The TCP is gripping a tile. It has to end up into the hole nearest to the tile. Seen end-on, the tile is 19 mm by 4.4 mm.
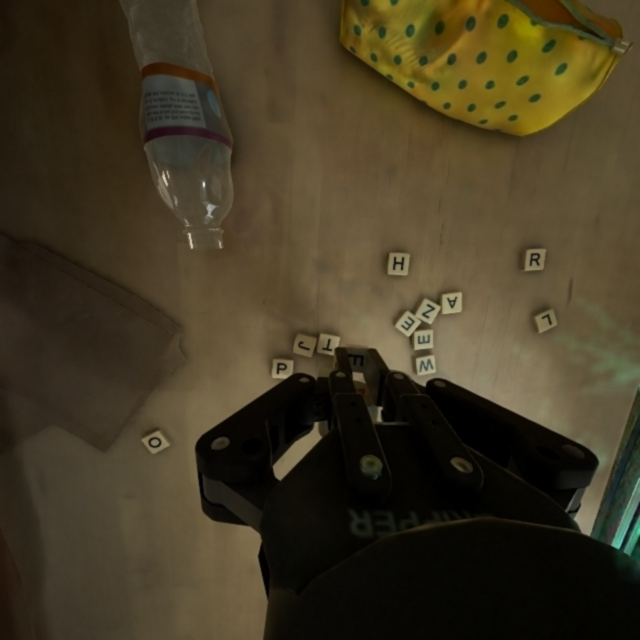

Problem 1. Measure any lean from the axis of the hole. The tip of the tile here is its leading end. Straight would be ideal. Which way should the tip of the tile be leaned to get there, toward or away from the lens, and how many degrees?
Toward the lens, 4°
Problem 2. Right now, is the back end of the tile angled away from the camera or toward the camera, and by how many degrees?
Toward the camera, 4 degrees
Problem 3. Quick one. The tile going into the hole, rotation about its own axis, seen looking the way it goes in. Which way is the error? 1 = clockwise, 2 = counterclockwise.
1
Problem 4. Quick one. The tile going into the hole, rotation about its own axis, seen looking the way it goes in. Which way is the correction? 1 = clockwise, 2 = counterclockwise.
2
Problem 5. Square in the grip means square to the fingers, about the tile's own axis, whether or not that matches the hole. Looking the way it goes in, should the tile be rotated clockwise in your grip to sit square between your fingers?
No
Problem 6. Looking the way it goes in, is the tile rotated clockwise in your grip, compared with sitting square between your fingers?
Yes
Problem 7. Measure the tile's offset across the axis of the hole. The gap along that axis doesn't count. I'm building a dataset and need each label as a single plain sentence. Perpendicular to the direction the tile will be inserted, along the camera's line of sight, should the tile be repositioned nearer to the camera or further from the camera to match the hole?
It should be repositioned nearer to the camera.
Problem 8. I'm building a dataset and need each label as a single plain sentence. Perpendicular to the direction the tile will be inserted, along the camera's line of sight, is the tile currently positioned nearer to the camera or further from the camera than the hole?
It is positioned further from the camera.
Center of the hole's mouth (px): (349, 391)
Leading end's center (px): (353, 371)
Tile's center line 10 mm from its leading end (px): (354, 358)
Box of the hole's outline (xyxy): [331, 388, 368, 395]
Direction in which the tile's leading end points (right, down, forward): [-0.05, 0.96, 0.27]
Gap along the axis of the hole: 14 mm
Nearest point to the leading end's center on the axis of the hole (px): (350, 373)
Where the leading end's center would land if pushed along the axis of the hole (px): (351, 389)
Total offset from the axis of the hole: 4 mm
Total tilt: 5°
